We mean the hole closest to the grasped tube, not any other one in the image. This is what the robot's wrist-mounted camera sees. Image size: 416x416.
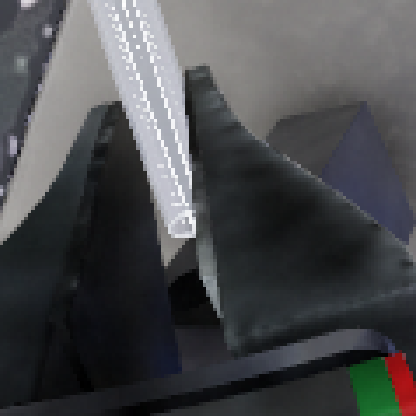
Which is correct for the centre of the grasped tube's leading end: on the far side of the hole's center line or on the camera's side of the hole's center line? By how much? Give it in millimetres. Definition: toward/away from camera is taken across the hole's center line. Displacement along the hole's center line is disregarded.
Far side, 2 mm
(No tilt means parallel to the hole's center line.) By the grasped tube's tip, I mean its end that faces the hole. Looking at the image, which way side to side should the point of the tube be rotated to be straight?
Right
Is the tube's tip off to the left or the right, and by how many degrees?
The left, 8°
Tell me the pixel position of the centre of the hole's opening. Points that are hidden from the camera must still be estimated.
[195, 286]
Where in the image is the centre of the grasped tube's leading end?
[198, 221]
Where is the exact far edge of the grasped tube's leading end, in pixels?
[192, 211]
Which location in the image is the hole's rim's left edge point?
[162, 303]
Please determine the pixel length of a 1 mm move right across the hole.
5.2
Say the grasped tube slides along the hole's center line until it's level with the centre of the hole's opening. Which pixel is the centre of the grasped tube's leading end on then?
[223, 266]
